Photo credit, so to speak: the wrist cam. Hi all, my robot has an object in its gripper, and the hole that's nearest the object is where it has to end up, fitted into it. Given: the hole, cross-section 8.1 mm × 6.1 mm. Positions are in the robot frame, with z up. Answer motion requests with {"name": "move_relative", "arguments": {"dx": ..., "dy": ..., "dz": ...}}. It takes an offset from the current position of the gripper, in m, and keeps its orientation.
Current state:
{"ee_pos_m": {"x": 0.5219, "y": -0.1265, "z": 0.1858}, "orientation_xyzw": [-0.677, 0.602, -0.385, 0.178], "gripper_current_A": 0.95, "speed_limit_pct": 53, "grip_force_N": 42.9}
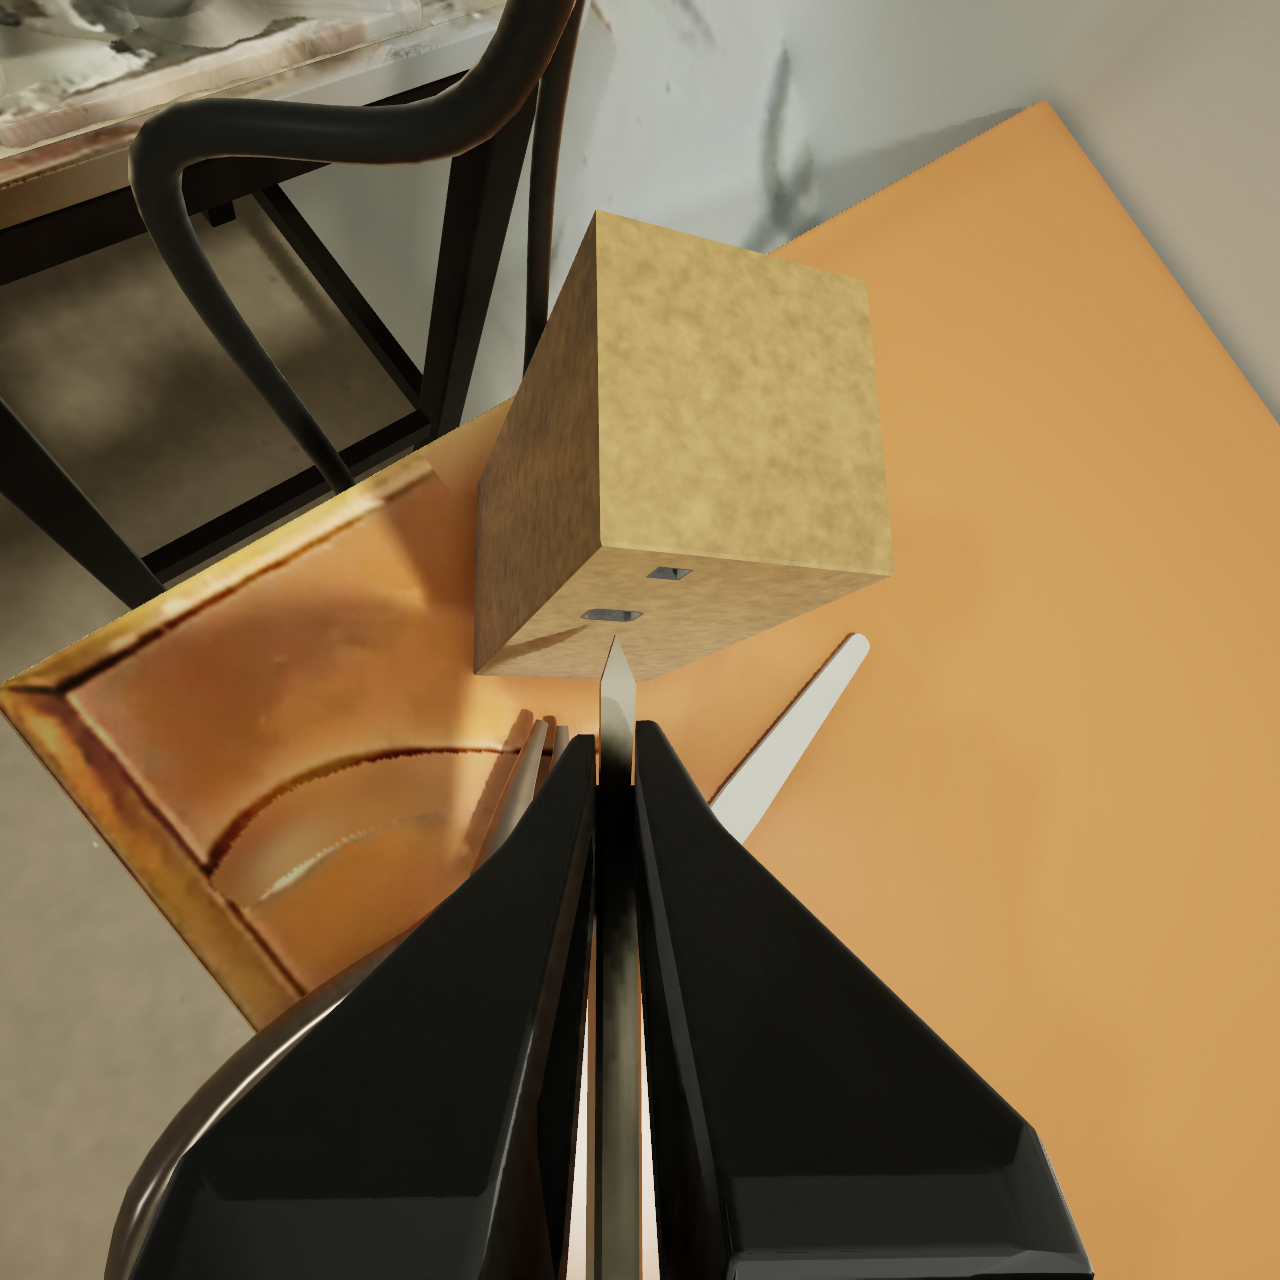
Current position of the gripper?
{"x": 0.5219, "y": -0.1265, "z": 0.1858}

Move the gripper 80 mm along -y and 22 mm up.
{"name": "move_relative", "arguments": {"dx": 0.0000, "dy": -0.0800, "dz": 0.0220}}
